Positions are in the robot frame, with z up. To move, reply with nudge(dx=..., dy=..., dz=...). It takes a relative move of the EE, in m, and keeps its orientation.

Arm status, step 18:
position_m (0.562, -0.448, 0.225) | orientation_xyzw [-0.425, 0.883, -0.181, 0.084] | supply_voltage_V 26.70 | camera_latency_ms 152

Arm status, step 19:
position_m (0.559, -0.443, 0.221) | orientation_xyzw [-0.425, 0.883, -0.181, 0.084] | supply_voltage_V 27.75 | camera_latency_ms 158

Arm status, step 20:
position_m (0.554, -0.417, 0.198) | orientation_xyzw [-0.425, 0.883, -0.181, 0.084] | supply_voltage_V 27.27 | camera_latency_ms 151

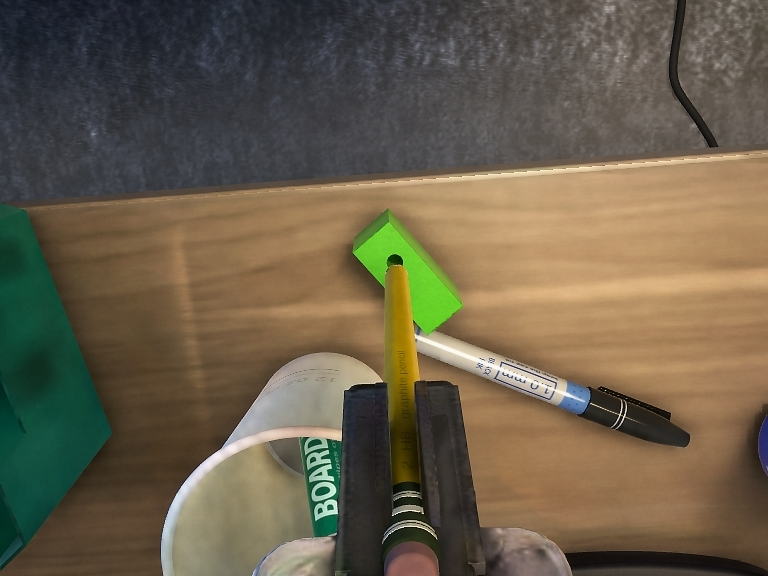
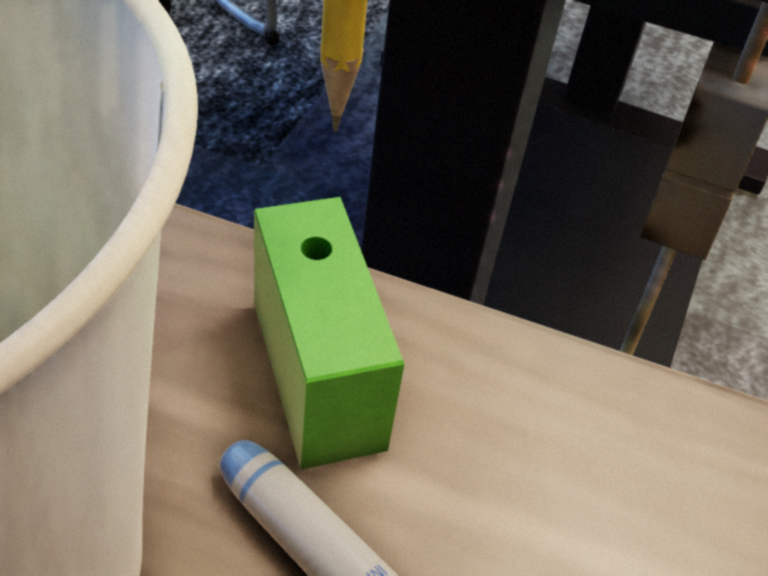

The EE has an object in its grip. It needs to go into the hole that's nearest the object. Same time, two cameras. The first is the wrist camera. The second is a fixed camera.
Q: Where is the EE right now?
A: (0.554, -0.417, 0.198)
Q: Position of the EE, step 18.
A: (0.562, -0.448, 0.225)
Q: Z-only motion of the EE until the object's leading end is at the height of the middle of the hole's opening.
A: nudge(dx=0.000, dy=0.000, dz=-0.026)
